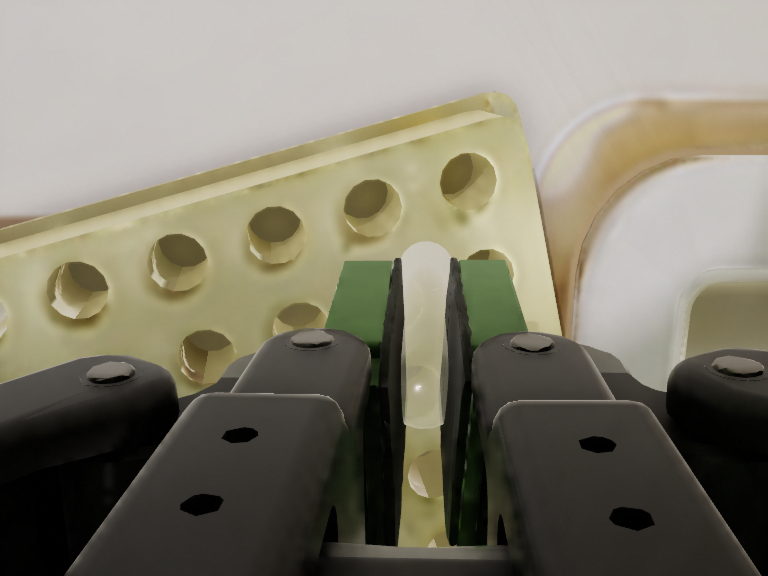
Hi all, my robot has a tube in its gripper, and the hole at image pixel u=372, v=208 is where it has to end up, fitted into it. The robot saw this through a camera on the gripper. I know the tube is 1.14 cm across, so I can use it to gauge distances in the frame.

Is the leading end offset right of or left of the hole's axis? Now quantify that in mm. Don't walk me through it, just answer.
10.8 mm right

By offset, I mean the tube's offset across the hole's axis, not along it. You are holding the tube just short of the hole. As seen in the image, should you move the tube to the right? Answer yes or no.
No

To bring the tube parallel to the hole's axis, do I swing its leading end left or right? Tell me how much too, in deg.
11° left

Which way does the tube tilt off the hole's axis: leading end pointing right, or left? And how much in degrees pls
11° right

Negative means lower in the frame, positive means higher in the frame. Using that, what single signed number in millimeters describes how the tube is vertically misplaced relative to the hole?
-12.2 mm

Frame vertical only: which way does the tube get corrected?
Toward the top

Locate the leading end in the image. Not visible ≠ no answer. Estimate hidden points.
[426, 266]

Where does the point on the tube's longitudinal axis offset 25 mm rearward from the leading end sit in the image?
[425, 300]

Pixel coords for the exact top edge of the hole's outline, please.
[372, 178]

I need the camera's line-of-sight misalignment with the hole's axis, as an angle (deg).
12

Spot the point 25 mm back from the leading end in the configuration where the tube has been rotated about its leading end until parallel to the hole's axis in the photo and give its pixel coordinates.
[451, 299]
